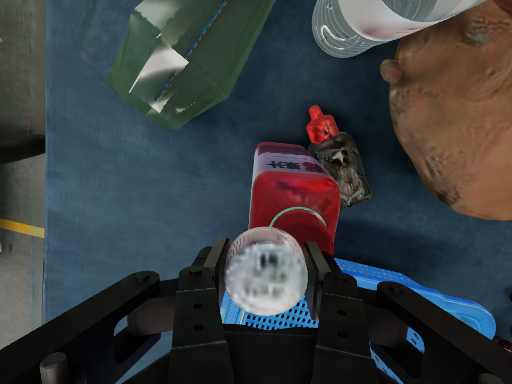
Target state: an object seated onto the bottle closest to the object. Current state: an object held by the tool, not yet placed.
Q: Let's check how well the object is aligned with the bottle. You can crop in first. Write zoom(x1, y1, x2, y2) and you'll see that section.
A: zoom(150, 140, 380, 370)
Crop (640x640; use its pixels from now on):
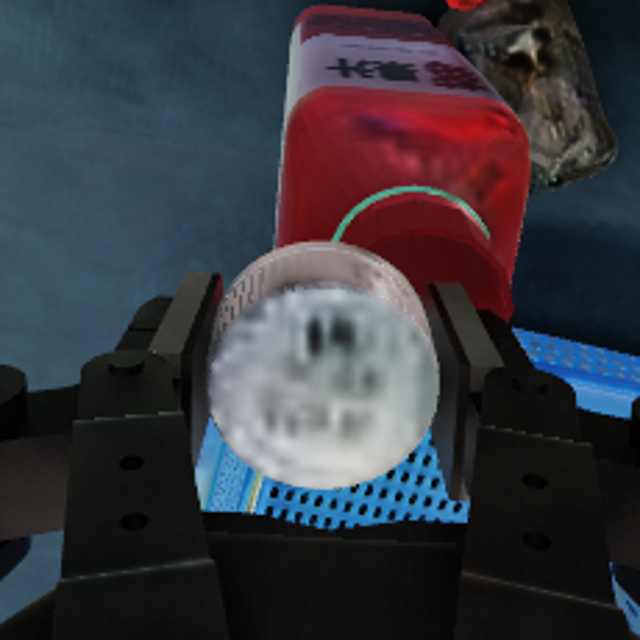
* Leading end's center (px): (320, 341)
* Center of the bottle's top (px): (423, 309)
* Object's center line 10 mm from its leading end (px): (321, 370)
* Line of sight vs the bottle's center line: 32°
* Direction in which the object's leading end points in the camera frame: [0.02, -0.26, 0.97]
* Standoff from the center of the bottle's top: 5.8 mm
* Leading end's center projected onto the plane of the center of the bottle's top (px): (319, 324)
